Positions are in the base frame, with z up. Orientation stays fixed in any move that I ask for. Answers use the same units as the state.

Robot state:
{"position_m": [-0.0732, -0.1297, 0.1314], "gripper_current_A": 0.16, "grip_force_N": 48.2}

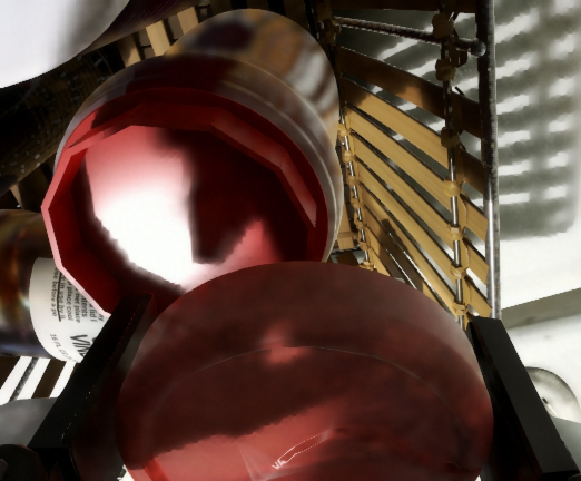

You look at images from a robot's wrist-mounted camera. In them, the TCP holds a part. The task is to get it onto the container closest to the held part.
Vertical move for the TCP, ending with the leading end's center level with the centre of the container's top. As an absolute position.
[-0.0732, -0.1297, 0.1062]

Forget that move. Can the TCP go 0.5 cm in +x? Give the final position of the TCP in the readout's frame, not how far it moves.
[-0.0682, -0.1297, 0.1314]
